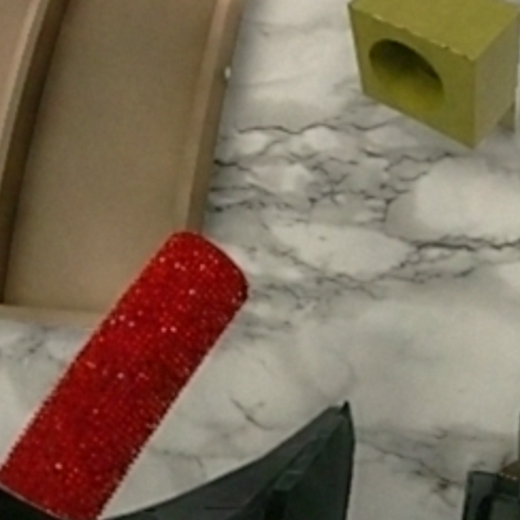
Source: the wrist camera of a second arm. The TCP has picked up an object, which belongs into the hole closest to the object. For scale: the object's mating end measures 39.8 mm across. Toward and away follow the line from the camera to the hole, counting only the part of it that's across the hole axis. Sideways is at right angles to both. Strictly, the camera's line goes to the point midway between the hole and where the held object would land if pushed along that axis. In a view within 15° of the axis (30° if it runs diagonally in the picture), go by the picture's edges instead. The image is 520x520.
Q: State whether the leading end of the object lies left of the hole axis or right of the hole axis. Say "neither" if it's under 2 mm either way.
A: Left
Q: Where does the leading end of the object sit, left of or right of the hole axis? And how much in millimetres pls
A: Left, 9 mm
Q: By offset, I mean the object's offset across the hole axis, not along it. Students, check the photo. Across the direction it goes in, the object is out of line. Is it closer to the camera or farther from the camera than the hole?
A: Farther
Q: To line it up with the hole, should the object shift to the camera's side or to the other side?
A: the camera's side
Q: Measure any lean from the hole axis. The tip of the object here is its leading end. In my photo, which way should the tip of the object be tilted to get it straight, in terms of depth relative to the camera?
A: Toward the camera
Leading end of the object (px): (212, 263)
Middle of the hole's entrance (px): (406, 76)
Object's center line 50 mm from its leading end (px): (135, 364)
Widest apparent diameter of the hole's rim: 93 px
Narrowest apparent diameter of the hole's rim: 49 px
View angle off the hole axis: 59°
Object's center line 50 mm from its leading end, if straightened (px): (132, 365)
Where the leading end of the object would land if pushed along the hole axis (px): (382, 72)
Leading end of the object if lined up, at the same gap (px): (233, 273)
